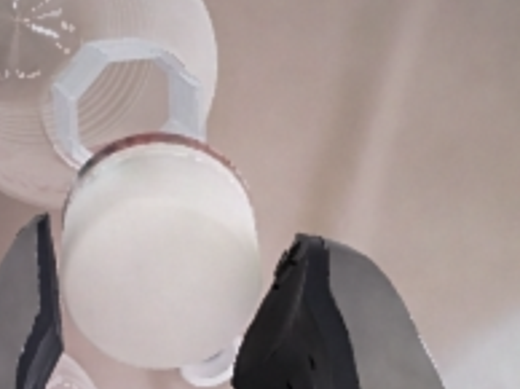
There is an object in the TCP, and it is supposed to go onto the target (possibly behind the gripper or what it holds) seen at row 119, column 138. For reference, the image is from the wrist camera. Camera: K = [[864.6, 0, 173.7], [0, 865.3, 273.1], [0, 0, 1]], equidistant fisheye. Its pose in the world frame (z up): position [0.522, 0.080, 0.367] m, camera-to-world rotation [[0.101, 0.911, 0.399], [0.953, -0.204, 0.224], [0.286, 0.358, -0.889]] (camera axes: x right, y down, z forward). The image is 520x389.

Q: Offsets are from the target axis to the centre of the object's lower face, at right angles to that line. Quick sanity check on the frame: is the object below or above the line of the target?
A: Below
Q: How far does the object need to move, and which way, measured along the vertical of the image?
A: 16 mm toward the top
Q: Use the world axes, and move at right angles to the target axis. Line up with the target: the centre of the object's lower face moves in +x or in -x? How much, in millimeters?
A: 16 mm -x
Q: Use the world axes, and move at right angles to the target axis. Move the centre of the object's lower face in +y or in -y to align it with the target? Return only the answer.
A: +y
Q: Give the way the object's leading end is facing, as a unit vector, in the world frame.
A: [-0.12, 0.27, -0.96]
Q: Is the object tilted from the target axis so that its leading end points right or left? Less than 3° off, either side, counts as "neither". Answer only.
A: right
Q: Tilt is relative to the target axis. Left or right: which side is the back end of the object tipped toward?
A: Left
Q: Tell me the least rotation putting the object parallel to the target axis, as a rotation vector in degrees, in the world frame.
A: [-16, -7, 0]
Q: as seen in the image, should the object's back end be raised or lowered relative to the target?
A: it should be raised.
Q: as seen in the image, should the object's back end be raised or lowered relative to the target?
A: it should be raised.
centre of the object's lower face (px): (158, 222)
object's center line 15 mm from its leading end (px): (159, 267)
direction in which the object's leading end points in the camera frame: [-0.03, -0.51, 0.86]
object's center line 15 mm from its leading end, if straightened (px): (184, 252)
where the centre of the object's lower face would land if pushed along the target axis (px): (142, 204)
